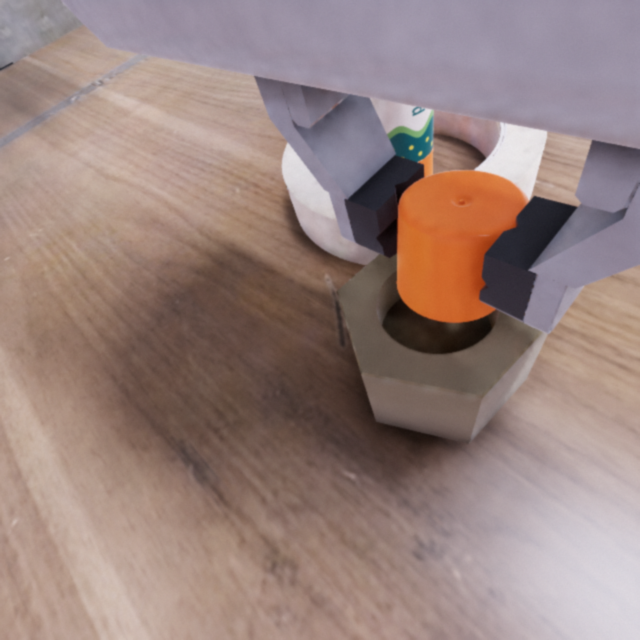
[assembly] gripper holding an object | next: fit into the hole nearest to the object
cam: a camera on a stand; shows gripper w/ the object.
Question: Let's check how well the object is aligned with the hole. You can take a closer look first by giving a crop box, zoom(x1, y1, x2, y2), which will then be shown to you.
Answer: zoom(330, 170, 620, 460)
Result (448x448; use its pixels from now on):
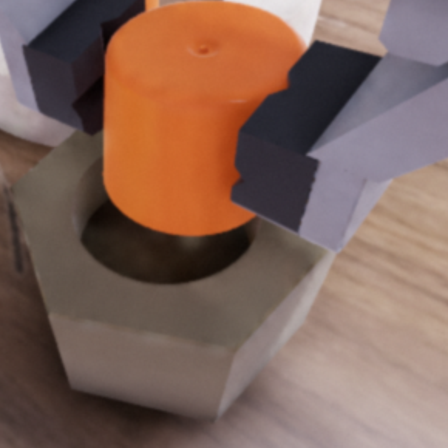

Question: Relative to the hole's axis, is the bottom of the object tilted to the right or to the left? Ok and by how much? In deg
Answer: Left, 3°

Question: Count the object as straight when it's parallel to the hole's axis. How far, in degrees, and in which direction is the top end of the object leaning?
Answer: 3° to the right

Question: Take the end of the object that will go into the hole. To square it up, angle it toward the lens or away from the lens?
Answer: Away from the lens

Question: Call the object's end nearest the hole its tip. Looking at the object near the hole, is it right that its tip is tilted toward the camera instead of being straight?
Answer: Yes

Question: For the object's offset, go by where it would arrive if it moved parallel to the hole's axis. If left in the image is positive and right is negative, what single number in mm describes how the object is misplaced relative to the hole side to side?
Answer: -3.3 mm
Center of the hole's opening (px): (162,204)
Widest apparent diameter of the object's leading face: 169 px
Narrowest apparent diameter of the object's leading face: 111 px
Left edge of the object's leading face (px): (103,170)
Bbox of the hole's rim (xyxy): [71, 136, 261, 284]
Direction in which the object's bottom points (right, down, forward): [0.14, 0.66, 0.74]
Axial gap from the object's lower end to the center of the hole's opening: 7.7 mm
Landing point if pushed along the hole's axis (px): (182,202)
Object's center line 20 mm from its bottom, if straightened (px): (191,85)
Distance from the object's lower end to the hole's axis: 3.4 mm
